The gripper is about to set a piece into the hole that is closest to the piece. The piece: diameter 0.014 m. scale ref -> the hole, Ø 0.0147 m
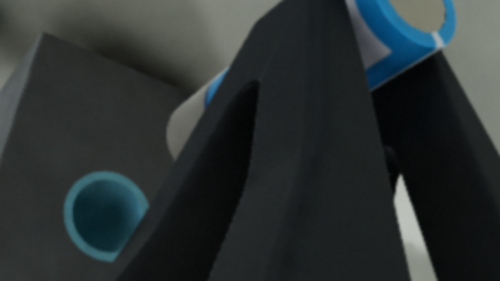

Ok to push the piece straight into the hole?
Not yet. Move the piece 1 mm left and 2 mm down in the image. Then slide it straight in.
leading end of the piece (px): (200, 145)
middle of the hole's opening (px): (108, 215)
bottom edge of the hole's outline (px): (104, 252)
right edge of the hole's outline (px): (143, 222)
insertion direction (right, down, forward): [-0.56, 0.41, 0.72]
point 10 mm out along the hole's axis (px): (130, 199)
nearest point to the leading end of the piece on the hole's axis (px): (194, 154)
